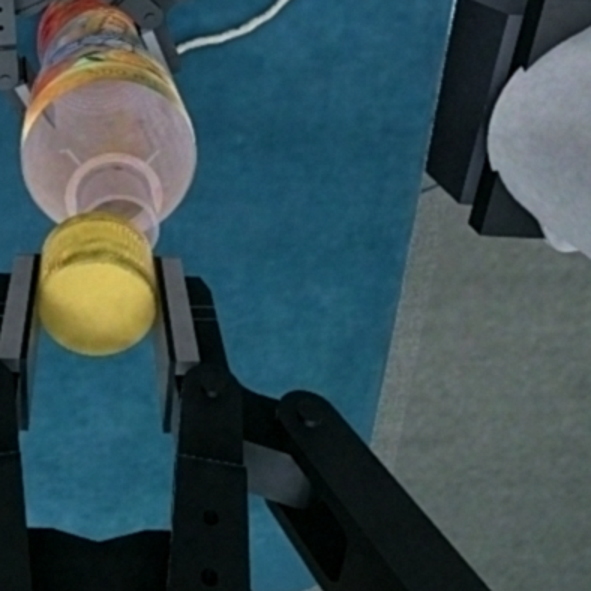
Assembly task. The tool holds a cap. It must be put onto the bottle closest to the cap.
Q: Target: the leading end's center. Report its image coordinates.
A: [96, 260]
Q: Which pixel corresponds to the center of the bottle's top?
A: [118, 231]
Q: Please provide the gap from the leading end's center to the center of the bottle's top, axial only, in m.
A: 0.0208 m
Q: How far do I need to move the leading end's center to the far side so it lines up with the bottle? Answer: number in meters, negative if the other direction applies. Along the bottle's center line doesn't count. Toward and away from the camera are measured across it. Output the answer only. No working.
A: +0.0043
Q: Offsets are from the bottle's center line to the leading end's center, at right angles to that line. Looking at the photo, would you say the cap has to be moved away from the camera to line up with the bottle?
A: Yes
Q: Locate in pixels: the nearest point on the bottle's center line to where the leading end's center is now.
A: [122, 272]
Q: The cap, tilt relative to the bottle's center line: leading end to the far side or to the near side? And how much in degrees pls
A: far side, 1°
